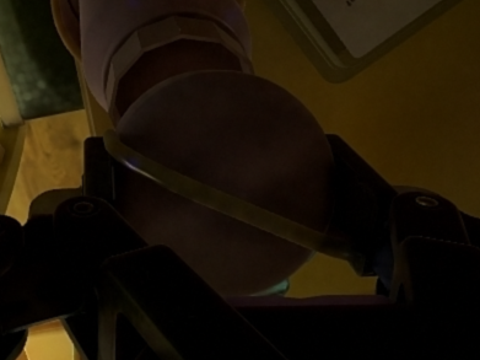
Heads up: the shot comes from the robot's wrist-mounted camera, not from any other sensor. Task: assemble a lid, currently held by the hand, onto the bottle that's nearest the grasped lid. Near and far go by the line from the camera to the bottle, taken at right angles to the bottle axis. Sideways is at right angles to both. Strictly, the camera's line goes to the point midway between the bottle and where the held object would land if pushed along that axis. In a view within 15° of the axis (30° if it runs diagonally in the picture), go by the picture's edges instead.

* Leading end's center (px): (208, 174)
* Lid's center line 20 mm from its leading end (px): (225, 190)
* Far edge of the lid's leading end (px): (249, 268)
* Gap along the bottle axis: 41 mm
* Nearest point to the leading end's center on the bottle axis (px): (210, 175)
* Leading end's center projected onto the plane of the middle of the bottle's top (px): (183, 104)
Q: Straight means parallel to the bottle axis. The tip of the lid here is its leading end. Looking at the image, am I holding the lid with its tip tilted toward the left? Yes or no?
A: Yes
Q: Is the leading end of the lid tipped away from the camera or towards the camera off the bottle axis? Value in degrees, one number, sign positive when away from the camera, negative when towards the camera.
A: 23.6
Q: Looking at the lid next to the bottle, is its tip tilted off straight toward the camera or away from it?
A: Its tip is tilted off away from the camera.
